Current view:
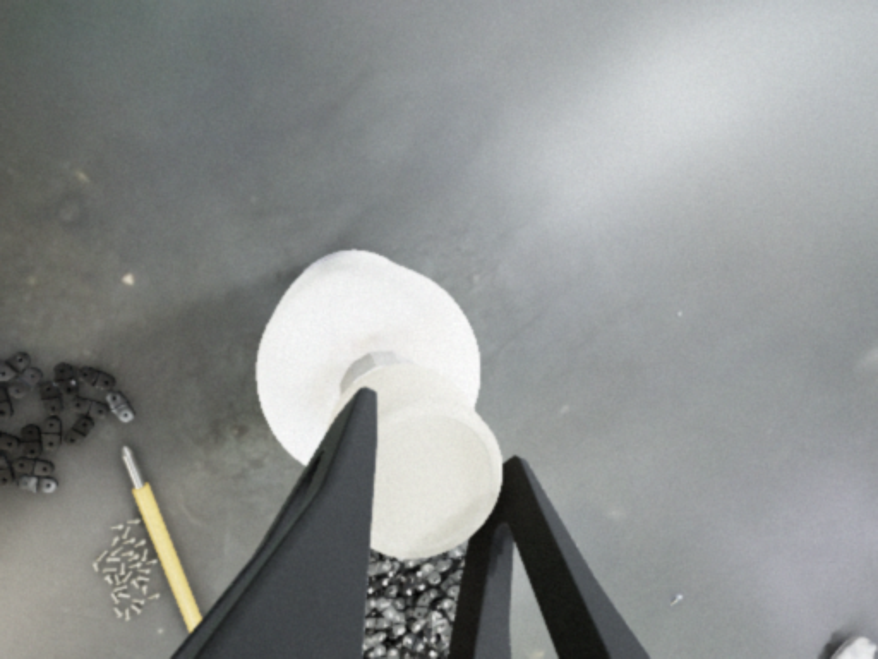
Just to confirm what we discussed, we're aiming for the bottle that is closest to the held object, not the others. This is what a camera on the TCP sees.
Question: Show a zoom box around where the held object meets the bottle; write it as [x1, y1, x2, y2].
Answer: [230, 260, 560, 590]
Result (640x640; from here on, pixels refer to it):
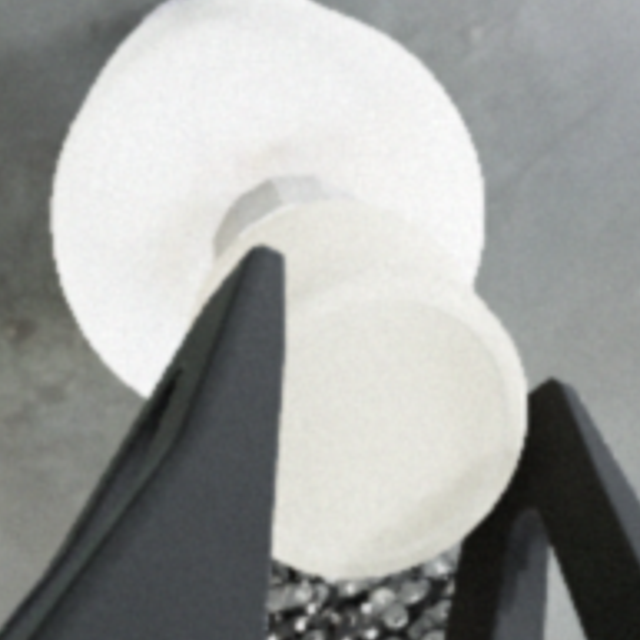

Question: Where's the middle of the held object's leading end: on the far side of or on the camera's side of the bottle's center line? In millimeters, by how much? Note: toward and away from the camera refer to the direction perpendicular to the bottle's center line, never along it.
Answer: Camera's side, 7.7 mm

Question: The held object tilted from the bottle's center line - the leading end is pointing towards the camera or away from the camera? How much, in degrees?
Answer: 0°

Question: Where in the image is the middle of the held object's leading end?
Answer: x=334, y=343

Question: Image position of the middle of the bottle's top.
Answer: x=308, y=290

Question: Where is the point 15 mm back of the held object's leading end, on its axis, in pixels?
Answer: x=356, y=392

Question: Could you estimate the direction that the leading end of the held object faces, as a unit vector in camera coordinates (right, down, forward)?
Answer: [-0.25, -0.18, 0.95]

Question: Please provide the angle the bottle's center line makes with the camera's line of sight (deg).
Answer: 22°

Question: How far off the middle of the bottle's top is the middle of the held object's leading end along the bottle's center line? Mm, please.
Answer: 39.9 mm

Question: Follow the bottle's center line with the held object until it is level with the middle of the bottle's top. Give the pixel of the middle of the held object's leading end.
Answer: x=297, y=250

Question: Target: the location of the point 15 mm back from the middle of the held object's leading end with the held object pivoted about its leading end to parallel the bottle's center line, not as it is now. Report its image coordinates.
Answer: x=354, y=394
